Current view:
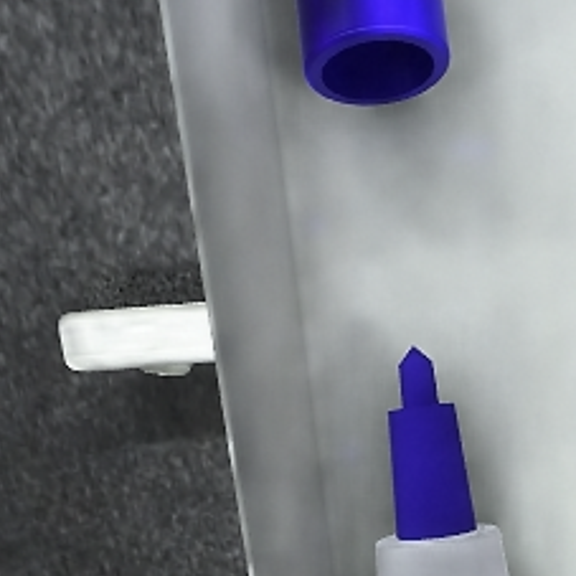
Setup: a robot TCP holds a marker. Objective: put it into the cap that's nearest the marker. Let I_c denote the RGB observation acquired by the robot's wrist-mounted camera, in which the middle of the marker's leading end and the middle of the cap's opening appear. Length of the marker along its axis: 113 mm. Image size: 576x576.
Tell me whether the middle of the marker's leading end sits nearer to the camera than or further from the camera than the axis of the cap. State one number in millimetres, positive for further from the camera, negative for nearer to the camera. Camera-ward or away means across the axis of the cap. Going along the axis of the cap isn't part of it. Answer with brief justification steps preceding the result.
Leading end at x=413, y=345, cap at x=378, y=72
Gap along the axis ≈ 26.6 mm
Pushed straight in, it lands at x=381, y=81
Its miss has a component of 9.2 px further from the camera
Scale that way ≈ 4.84 px/mm
Offset = 9.2 / 4.84 = 1.9 mm
So: +1.9
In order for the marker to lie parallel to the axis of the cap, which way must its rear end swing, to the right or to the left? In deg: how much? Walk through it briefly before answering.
Leading end at x=413, y=345
20 mm back along its center line: x=434, y=517
If it were straight, that would be at x=433, y=517
The difference has a component of 1.5 px to the right
At about 8.13 px/mm, that's 1.5 / 8.13 = 0.2 mm
Its rear end leans asin(0.2 / 20) = 1° that way, so its leading end points to the left
So: 1° left
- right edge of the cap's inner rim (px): x=434, y=65
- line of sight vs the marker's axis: 83°
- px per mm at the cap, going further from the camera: 5.0
